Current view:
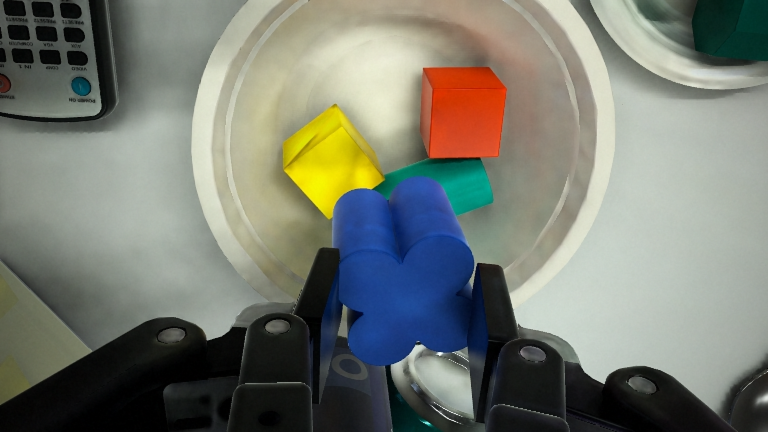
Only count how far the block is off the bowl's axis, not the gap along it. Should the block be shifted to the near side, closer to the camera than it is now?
Yes

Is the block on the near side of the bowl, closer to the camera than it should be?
No

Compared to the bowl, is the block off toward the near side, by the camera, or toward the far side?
Toward the far side, 10.0 mm.

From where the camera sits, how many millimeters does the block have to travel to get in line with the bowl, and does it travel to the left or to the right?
10.7 mm, to the right

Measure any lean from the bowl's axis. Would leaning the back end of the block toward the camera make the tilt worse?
No
